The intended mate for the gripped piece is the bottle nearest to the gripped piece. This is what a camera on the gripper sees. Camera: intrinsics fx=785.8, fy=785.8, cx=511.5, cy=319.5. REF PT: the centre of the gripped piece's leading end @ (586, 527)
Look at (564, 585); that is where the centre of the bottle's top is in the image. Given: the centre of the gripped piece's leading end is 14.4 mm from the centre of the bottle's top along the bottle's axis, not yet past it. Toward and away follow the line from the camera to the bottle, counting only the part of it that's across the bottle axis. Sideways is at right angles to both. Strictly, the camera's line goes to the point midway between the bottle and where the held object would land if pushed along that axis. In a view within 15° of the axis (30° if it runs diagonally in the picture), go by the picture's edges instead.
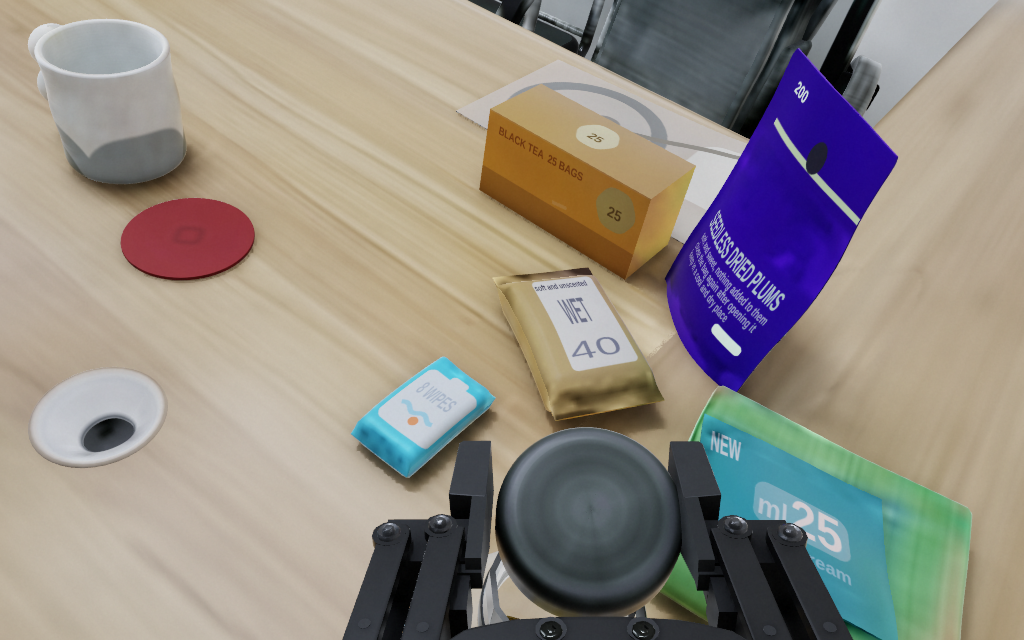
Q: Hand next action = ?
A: Swing the gripped piece's back end 2° to the right and 15° further from the camera, pivoting on its lower end. Shift the gripped piece 7 mm nearer to the camera. Then push it straight on.
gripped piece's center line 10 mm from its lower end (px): (590, 513)
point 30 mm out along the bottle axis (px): (591, 517)
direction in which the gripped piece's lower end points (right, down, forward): [0.00, 0.53, 0.84]
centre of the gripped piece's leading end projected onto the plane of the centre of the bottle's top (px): (574, 558)
